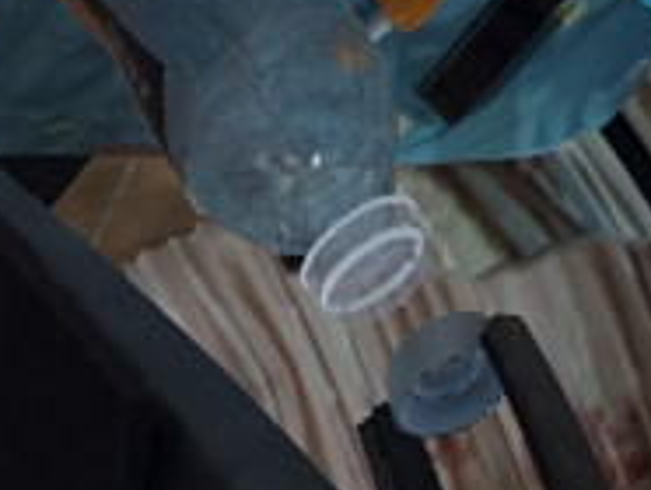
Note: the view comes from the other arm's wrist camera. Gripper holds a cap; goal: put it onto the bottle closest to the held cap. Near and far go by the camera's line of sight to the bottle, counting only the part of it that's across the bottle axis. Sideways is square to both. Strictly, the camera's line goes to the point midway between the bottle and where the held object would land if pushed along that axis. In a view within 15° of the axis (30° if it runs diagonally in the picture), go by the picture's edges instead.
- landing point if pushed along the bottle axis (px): [402, 276]
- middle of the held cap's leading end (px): [441, 356]
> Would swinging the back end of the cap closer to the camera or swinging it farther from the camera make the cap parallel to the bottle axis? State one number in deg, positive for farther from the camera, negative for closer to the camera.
16.7
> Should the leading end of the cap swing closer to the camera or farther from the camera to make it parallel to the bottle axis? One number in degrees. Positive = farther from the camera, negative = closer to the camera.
-16.7
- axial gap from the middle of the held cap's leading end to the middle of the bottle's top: 23.4 mm
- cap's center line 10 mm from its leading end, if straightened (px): [457, 392]
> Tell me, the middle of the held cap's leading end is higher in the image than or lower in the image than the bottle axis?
higher
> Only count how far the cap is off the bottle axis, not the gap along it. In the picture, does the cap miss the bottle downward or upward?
It misses upward in the picture.
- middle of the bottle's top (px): [384, 293]
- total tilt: 17.6°
